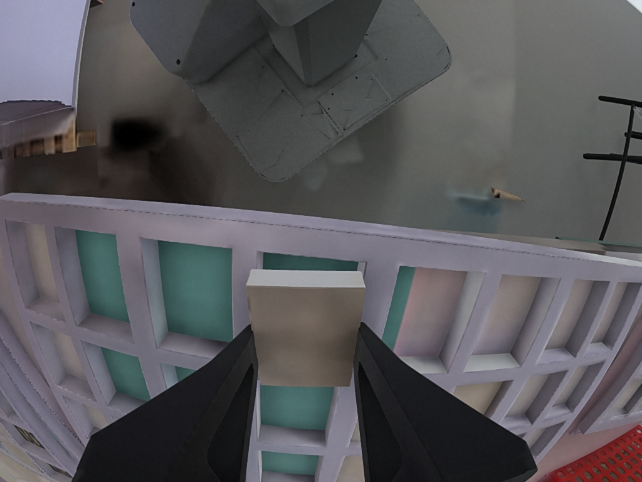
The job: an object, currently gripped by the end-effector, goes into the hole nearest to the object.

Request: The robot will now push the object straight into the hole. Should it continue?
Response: Not yet. Tilt the object's back end 9 degrees closer to the camera, pivoting on its leading end. Roll it 5 degrees clockwise, as seen from its back end. Shift the object 0.0020 m farther from the camera. Then slide it straight in.
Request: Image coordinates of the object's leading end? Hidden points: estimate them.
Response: (305, 327)
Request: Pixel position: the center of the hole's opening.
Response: (305, 320)
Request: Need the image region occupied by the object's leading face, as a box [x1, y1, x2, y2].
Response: [250, 268, 361, 369]
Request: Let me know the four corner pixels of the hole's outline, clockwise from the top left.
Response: (257, 250), (366, 262), (343, 373), (255, 365)
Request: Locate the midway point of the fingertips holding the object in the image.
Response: (305, 336)
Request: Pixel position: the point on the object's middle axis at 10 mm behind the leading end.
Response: (305, 345)
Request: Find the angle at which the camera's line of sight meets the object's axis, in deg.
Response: 44
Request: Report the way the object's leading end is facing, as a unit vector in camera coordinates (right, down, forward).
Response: [-0.02, -0.46, 0.89]
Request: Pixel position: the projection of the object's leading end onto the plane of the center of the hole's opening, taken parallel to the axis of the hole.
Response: (306, 316)
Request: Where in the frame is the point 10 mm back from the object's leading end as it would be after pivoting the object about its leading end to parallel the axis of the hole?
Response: (304, 342)
